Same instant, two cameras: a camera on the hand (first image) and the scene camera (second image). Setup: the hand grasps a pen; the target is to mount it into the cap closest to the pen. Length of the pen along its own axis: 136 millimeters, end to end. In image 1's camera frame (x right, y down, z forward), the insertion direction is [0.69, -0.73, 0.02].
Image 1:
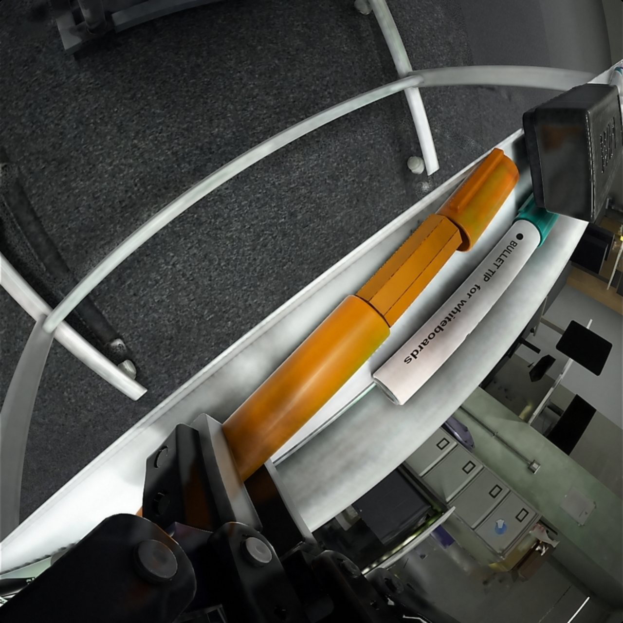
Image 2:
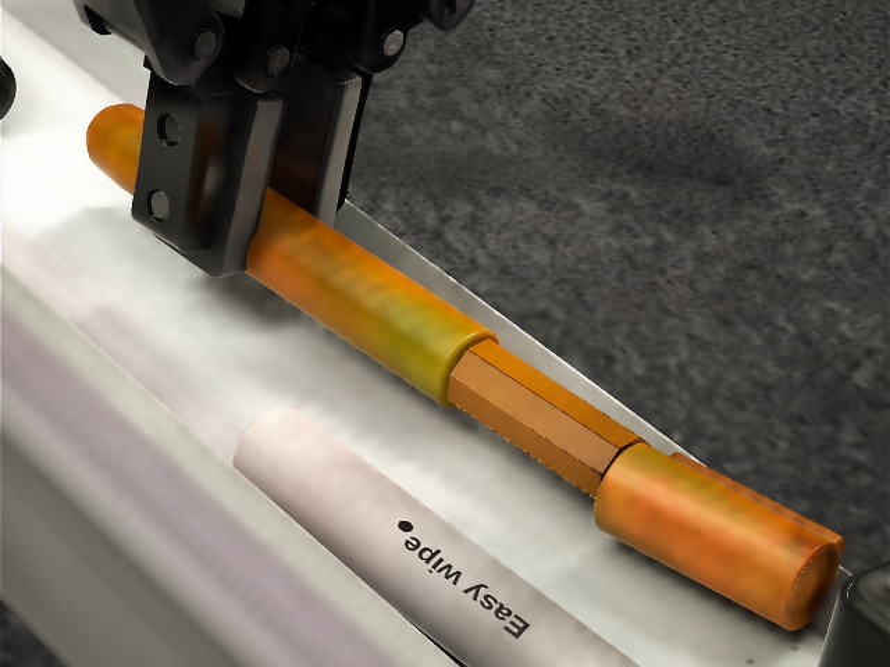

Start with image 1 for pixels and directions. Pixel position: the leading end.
(443, 231)

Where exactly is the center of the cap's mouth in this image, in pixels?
(450, 234)

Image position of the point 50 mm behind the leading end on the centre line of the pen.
(335, 351)

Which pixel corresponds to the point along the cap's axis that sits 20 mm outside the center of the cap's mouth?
(413, 277)

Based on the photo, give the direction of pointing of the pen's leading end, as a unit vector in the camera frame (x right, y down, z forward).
[0.69, -0.71, 0.11]

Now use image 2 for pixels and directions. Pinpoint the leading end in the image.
(624, 472)

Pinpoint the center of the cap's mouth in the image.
(622, 487)

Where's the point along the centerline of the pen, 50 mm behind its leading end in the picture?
(416, 335)

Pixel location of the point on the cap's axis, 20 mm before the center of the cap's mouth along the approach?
(530, 437)

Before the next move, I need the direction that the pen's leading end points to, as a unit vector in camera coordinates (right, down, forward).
[0.71, 0.46, -0.53]

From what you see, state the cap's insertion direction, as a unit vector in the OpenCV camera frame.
[0.76, 0.39, -0.52]

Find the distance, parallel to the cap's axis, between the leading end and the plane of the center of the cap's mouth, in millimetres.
2.3 mm

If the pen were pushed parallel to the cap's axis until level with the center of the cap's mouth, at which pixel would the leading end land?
(635, 478)

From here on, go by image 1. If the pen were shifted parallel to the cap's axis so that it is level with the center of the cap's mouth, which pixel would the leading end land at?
(447, 226)

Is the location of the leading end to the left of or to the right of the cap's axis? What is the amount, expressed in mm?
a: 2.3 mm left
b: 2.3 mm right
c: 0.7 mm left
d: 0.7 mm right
a

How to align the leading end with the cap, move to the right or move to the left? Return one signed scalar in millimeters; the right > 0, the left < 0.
2.3

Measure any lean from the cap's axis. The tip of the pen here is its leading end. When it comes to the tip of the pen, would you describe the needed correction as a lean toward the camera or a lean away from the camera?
Toward

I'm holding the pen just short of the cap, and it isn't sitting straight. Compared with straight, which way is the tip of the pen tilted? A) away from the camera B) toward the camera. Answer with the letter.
A

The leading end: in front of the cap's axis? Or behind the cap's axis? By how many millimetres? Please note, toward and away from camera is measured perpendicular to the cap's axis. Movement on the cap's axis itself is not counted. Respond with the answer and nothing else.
in front, 2.5 mm

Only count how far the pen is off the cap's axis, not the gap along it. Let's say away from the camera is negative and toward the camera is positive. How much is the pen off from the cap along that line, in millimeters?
+2.5 mm
